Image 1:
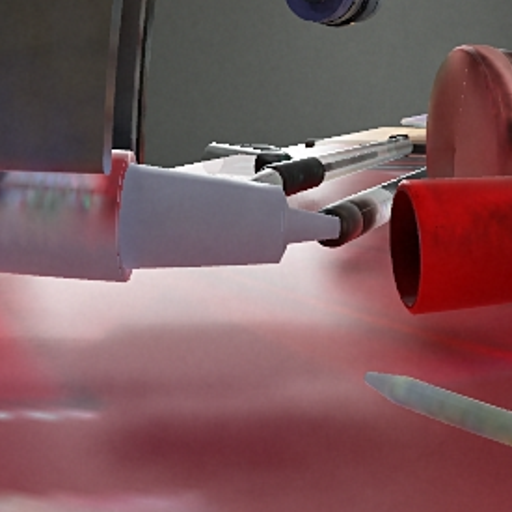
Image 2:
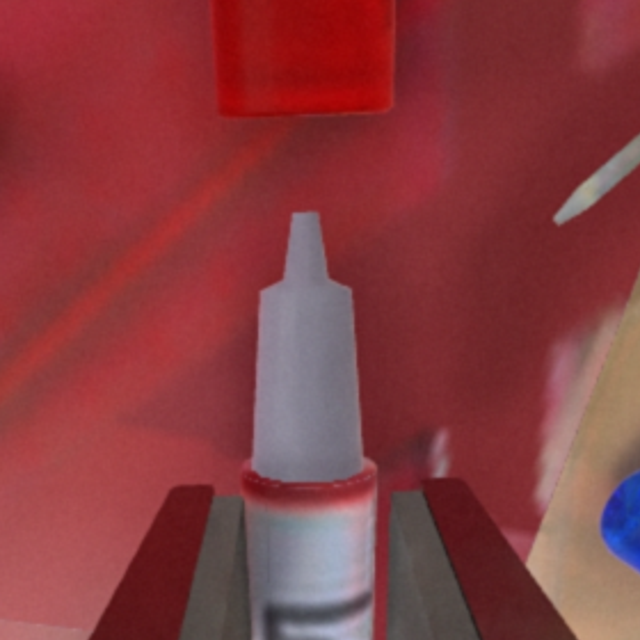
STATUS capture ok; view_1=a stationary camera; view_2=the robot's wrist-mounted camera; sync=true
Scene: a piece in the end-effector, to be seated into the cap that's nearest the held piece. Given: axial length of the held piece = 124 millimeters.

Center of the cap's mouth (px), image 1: (404, 247)
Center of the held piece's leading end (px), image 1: (338, 227)
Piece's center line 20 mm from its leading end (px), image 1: (166, 218)
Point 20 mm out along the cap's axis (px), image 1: (234, 256)
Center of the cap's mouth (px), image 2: (304, 116)
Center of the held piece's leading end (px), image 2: (305, 212)
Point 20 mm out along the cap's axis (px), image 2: (308, 339)
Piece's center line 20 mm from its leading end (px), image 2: (305, 425)
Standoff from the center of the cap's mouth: 7.8 mm
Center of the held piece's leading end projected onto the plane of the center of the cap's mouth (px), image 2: (303, 116)
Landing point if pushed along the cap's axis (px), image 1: (402, 224)
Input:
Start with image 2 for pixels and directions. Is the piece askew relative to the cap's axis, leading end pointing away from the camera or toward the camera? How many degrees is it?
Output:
4.7° away
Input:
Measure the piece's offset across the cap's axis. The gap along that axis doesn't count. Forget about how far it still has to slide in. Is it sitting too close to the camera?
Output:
Yes
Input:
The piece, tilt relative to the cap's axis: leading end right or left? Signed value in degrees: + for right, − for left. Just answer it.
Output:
1.1
